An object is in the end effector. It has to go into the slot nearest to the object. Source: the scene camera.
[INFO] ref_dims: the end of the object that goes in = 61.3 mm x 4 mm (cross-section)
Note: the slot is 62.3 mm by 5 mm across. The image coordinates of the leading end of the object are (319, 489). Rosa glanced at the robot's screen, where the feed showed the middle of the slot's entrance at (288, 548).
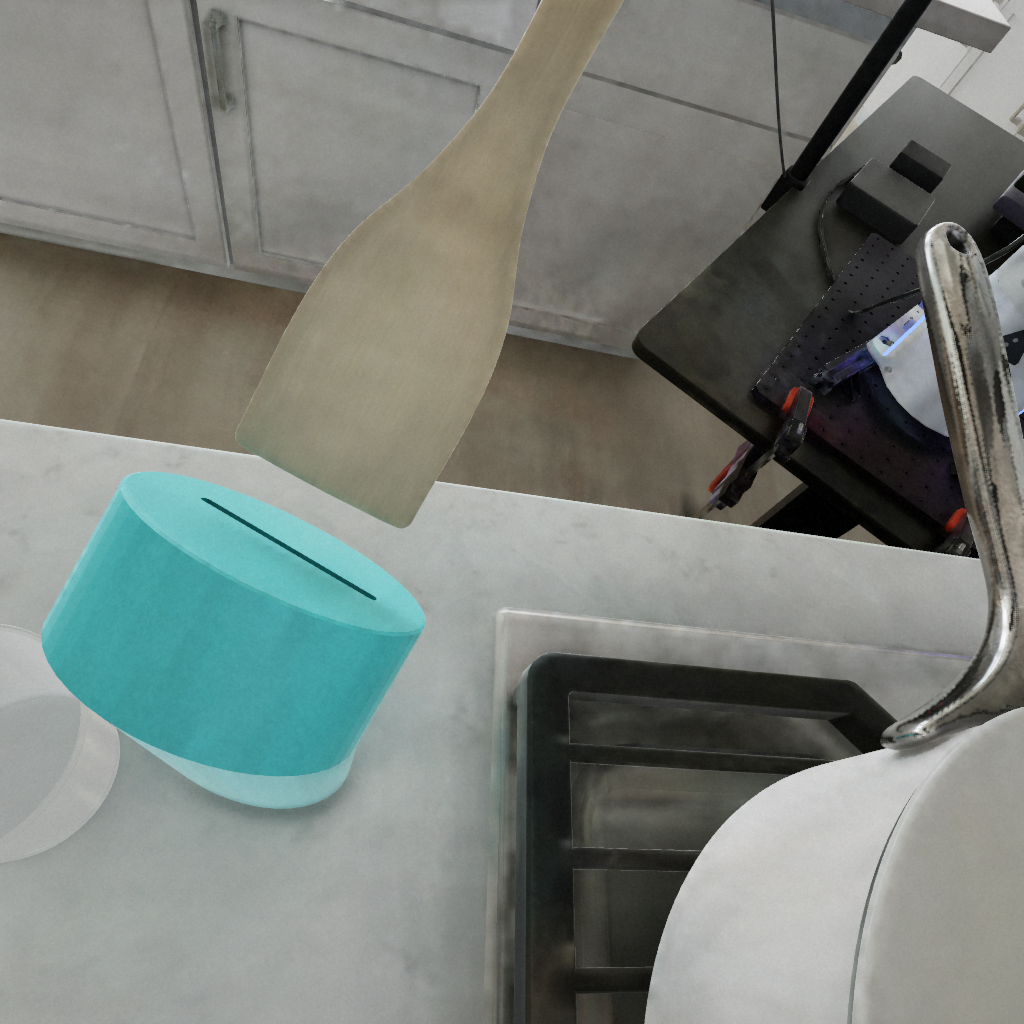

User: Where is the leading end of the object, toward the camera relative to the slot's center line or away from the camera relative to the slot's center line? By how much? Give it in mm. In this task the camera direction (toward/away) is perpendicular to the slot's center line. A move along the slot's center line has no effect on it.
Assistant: 4.8 mm away
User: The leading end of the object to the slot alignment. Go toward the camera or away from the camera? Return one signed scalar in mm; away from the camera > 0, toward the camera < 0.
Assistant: -4.8
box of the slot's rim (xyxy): [198, 497, 378, 601]
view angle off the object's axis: 81.3 degrees
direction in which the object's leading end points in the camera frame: [-0.49, 0.87, 0.04]
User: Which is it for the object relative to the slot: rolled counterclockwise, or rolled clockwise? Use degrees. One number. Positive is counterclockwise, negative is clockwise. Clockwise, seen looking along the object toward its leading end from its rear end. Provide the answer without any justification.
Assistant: 10.2
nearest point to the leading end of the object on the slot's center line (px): (320, 492)
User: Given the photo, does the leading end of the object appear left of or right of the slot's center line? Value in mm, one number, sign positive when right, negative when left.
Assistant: -0.7
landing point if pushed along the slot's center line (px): (288, 544)
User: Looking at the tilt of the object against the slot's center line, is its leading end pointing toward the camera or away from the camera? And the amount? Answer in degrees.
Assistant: 0.0 degrees
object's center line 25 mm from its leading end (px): (357, 419)
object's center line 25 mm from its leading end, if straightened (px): (358, 419)
